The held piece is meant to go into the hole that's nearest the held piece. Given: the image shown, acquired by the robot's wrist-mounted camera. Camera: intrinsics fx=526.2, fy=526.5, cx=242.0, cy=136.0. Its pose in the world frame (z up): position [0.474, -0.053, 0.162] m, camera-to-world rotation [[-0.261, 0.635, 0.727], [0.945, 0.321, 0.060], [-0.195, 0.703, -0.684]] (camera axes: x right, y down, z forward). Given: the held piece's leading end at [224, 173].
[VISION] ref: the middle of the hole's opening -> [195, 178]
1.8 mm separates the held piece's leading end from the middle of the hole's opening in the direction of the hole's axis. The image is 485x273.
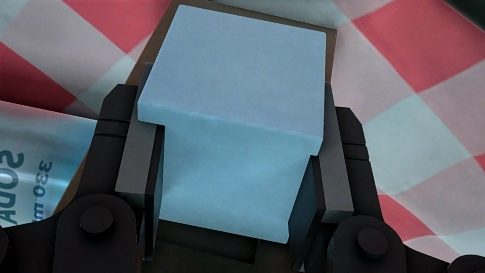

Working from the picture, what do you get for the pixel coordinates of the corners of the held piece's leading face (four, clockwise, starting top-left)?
[172, 114], [295, 137], [286, 244], [137, 216]

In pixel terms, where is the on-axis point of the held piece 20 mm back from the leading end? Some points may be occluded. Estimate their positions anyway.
[234, 115]

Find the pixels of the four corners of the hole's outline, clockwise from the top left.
[146, 108], [281, 140], [255, 265], [90, 224]

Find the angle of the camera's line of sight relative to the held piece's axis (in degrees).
41.5

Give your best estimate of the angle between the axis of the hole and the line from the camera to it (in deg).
38.1

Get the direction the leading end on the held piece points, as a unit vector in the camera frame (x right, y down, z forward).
[-0.14, 0.70, 0.70]

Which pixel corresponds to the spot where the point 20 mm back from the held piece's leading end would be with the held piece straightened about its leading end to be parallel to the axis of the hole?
[233, 118]

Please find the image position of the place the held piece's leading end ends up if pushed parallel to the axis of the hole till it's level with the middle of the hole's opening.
[223, 177]

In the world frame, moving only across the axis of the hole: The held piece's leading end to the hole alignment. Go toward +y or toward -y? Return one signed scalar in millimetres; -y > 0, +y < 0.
6.9

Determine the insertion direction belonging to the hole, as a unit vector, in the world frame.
[0.99, 0.14, 0.00]

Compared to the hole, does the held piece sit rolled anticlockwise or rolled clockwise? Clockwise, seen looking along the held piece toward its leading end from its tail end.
Anticlockwise

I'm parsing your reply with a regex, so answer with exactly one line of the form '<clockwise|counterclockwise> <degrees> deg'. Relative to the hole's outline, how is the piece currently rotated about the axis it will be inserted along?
counterclockwise 3.6 deg

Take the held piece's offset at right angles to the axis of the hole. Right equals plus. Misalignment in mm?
7.2 mm

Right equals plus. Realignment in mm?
-7.2 mm

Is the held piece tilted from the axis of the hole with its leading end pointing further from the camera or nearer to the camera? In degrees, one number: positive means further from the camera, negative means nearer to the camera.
-2.4

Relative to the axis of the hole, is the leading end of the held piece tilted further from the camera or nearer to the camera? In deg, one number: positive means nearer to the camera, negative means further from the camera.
2.4

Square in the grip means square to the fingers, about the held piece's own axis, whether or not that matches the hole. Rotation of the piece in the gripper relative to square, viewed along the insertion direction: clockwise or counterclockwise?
Clockwise

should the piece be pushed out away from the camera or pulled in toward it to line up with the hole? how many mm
pulled in toward the camera, 1.4 mm

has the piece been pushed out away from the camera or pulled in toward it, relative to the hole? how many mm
pushed out away from the camera, 1.4 mm

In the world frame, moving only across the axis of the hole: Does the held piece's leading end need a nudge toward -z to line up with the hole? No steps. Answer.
No

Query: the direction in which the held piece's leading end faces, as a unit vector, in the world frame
[0.99, 0.14, 0.04]

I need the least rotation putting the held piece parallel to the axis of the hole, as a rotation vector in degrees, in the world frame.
[0, 2, 0]
